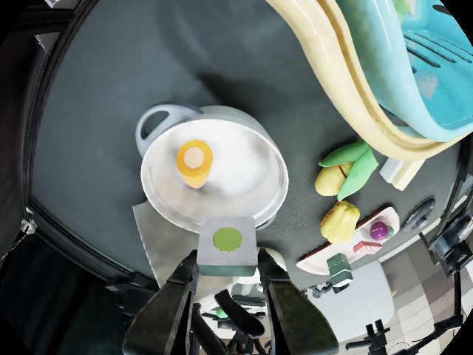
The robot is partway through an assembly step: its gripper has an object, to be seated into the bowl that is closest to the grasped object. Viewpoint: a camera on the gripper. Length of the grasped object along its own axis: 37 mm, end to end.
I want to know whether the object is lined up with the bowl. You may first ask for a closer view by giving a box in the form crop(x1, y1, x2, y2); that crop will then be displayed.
crop(140, 80, 410, 350)
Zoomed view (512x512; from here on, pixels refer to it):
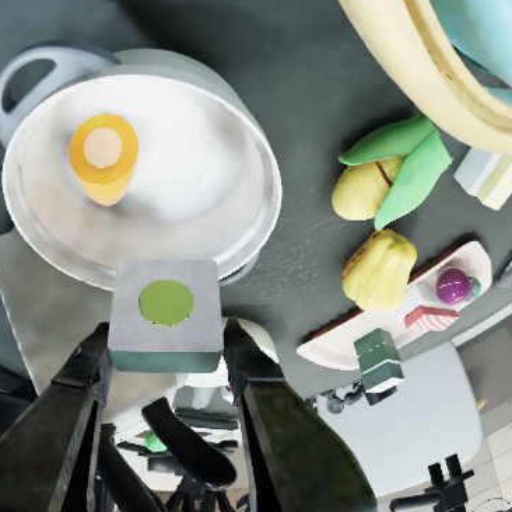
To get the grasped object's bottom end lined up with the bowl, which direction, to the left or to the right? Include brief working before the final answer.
Leading end at [167, 274], bowl at [138, 212]
Gap along the axis ≈ 20.2 mm
Pushed straight in, it lands at [168, 237]
Its miss has a component of 31.4 px to the right
Scale that way ≈ 2.4 px/mm
Offset = 31.4 / 2.4 = 13.1 mm
Answer: Left
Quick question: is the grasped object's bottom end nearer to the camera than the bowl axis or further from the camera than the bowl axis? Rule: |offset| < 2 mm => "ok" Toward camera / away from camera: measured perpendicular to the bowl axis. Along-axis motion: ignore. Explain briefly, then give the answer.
Leading end at [167, 274], bowl at [138, 212]
Gap along the axis ≈ 20.2 mm
Pushed straight in, it lands at [168, 237]
Its miss has a component of 22.6 px further from the camera
Scale that way ≈ 1.7 px/mm
Offset = 22.6 / 1.7 = 13.3 mm
Answer: Further
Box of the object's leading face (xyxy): [118, 257, 216, 289]
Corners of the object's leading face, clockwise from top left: [118, 257], [216, 258], [211, 289], [123, 288]
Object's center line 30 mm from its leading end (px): [166, 345]
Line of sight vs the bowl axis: 43 degrees
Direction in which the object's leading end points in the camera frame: [-0.01, -0.65, 0.76]
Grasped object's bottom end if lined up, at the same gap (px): [134, 250]
